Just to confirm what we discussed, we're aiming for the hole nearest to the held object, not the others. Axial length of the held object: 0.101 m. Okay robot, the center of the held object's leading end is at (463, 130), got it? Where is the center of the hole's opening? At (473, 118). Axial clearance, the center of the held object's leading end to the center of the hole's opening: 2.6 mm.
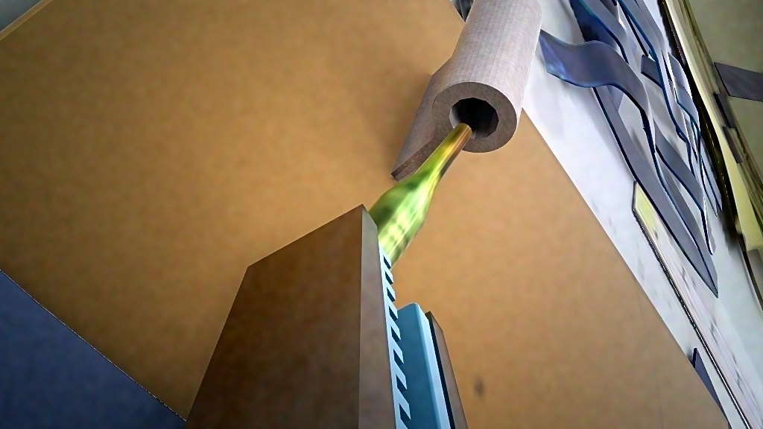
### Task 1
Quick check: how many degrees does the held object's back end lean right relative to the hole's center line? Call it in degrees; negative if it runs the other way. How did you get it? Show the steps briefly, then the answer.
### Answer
Leading end at (463, 130)
20 mm back along its center line: (415, 192)
If it were straight, that would be at (439, 205)
The difference has a component of 26.5 px left
At about 6.32 px/mm, that's 26.5 / 6.32 = 4.2 mm
Its back end leans asin(4.2 / 20) = 12° that way, so its leading end points right
=> -12
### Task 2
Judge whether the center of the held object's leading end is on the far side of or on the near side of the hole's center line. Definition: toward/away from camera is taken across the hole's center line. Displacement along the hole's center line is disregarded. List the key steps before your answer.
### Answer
Leading end at (463, 130), hole at (473, 118)
Gap along the axis ≈ 2.6 mm
Pushed straight in, it lands at (466, 122)
Its miss has a component of 5.7 px to the far side
Scale that way ≈ 4.5 px/mm
Offset = 5.7 / 4.5 = 1.3 mm
=> far side
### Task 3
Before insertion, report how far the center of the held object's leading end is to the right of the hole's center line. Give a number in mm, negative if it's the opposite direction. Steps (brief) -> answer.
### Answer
Leading end at (463, 130), hole at (473, 118)
Gap along the axis ≈ 2.6 mm
Pushed straight in, it lands at (466, 122)
Its miss has a component of 5.8 px left
Scale that way ≈ 5.56 px/mm
Offset = 5.8 / 5.56 = 1.0 mm
=> -1.0
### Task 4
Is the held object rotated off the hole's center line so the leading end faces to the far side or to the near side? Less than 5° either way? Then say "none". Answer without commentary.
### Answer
none
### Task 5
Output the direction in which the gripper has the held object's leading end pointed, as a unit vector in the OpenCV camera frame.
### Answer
[0.46, -0.57, 0.68]
